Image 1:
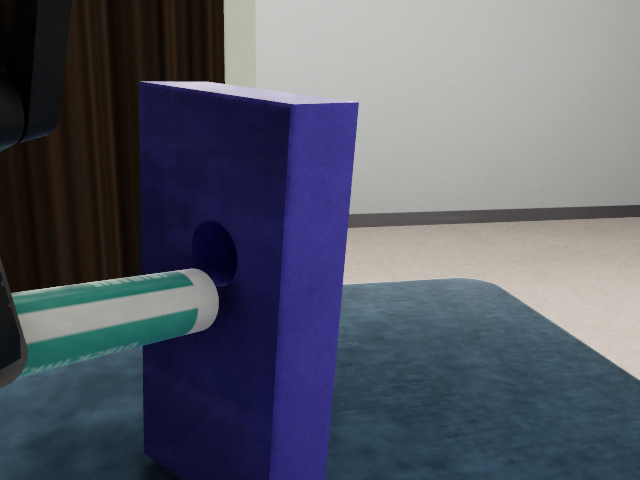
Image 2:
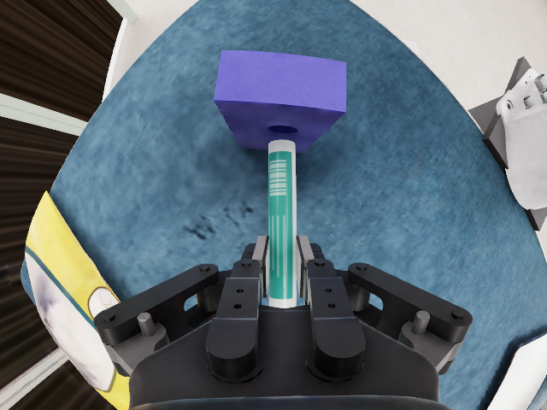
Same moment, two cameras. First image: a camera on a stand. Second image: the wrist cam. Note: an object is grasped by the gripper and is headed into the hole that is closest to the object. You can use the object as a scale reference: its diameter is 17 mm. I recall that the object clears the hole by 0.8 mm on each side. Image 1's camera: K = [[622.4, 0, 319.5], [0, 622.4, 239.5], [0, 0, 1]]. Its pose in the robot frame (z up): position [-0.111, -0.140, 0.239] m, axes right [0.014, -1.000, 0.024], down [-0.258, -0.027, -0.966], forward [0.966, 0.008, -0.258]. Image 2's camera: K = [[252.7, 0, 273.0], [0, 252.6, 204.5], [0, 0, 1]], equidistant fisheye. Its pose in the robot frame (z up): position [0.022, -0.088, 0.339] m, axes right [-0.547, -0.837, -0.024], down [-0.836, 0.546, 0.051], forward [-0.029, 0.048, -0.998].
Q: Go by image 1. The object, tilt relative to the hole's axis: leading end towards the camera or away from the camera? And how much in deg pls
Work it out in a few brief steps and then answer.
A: Leading end at [196, 299]
30 mm back along its center line: [103, 317]
If it were straight, that would be at [97, 333]
The difference has a component of 9.1 px towards the camera
At about 2.22 px/mm, that's 9.1 / 2.22 = 4.1 mm
Its back end leans asin(4.1 / 30) = 8° that way, so its leading end points away from the camera
Answer: Away, 8°

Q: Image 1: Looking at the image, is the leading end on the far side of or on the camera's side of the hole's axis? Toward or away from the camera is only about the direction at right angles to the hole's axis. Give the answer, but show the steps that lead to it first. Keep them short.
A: Image 1: leading end at [196, 299], hole at [213, 253]
Image 2: leading end at [281, 144], hole at [282, 129]
Let g be the gap along the axis, d the offset away from image 1's camera, and s the offset downward in image 1
s ≈ 10.6 mm
In image 1 it looks 7.8 mm out along the axis: 0.77 g + 0.64 d - 0.03 s = 7.8
In image 2 it looks 0.1 mm across the axis (right is positive): -0.91 d + 0.41 s = 0.1
Solving: g = 6.7 mm, d = 4.7 mm
Answer: Far side
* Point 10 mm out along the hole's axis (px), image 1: [185, 261]
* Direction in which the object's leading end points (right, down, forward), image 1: [0.54, -0.06, 0.84]
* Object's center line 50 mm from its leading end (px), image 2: [282, 222]
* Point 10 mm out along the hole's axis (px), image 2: [281, 145]
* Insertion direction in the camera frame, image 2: [0.08, -1.00, -0.05]
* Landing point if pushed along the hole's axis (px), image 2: [282, 133]
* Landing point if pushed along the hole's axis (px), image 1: [214, 293]
